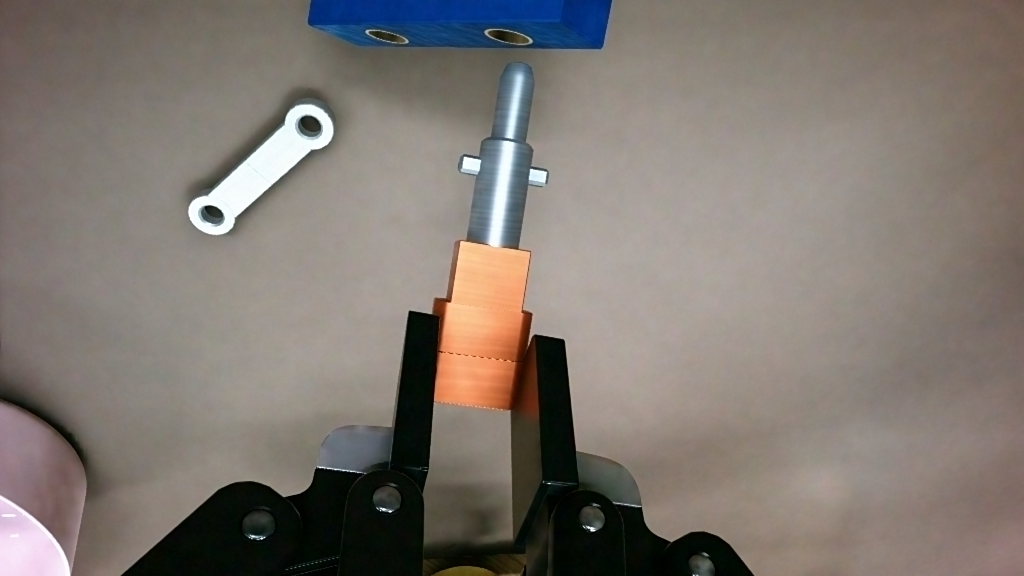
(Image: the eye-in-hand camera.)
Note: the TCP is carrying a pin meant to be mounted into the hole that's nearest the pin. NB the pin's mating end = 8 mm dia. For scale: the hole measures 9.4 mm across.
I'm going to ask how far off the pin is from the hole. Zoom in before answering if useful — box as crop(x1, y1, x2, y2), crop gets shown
crop(400, 0, 620, 220)
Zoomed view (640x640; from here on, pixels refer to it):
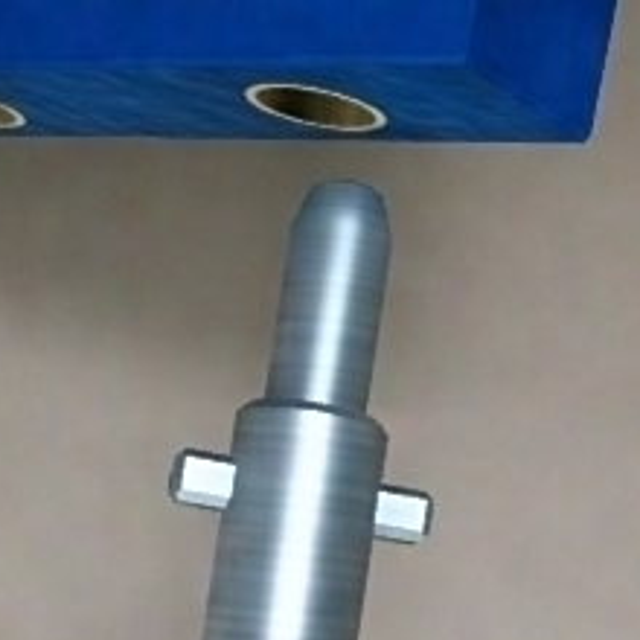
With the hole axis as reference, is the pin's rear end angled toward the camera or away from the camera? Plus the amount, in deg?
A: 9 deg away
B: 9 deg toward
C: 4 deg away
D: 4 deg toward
D
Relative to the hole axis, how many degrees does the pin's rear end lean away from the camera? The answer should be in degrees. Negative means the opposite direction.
-4
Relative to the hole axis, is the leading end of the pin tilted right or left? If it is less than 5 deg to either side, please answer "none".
none
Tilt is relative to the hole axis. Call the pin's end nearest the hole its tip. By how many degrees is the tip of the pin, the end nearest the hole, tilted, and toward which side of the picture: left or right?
2° to the left
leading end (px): (348, 190)
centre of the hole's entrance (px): (315, 107)
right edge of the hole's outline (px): (376, 120)
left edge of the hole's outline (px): (254, 95)
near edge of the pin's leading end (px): (350, 177)
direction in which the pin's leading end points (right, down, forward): [0.15, -0.99, -0.02]
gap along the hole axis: 5.3 mm
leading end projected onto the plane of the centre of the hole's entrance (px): (360, 121)
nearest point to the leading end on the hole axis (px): (302, 177)
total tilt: 5 deg
